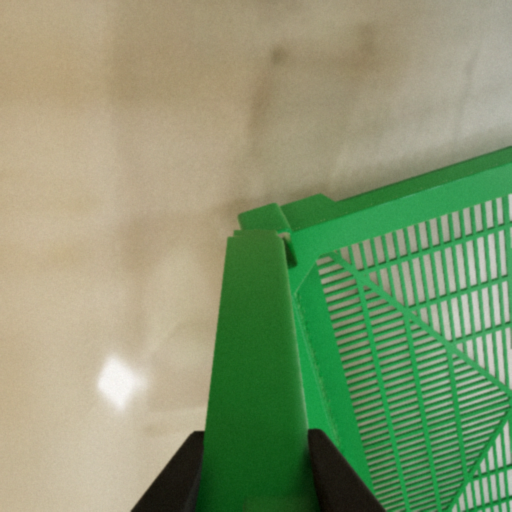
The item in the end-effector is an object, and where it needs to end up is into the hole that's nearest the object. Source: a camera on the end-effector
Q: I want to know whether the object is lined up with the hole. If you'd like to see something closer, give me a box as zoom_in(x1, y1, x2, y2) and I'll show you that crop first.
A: zoom_in(130, 130, 370, 370)
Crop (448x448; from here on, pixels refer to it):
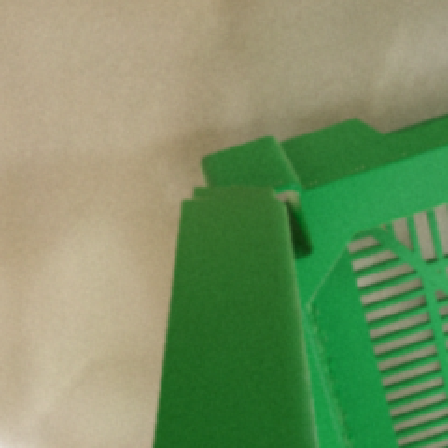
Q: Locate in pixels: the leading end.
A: (235, 224)
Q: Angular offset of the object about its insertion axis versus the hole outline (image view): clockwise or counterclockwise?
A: clockwise
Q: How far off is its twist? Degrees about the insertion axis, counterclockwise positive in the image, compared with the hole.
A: -15
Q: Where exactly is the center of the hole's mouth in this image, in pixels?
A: (268, 233)
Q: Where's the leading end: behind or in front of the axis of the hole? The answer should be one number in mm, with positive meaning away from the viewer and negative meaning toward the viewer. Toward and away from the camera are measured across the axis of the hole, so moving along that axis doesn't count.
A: -11
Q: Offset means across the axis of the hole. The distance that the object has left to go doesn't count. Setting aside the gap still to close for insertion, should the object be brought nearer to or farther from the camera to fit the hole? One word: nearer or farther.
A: farther
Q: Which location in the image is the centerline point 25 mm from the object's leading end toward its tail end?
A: (235, 278)
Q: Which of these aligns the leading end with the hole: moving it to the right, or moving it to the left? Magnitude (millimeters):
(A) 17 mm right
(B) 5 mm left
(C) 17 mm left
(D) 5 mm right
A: D
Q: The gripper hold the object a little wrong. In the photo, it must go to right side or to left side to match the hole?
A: Right side
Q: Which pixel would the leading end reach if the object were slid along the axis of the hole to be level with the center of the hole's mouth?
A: (226, 198)
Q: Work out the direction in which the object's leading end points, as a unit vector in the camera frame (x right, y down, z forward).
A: [0.00, -0.38, 0.92]
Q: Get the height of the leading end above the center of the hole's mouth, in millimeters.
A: 12
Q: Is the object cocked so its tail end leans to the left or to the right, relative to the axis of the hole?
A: left
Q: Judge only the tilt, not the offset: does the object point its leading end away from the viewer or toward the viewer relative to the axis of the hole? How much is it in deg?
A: 8° away
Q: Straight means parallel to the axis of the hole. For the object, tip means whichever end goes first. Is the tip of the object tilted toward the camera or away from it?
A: away
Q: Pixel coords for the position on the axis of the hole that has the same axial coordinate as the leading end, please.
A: (279, 260)
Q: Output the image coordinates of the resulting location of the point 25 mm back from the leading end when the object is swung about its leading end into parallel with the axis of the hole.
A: (258, 288)
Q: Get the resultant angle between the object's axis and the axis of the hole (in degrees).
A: 10
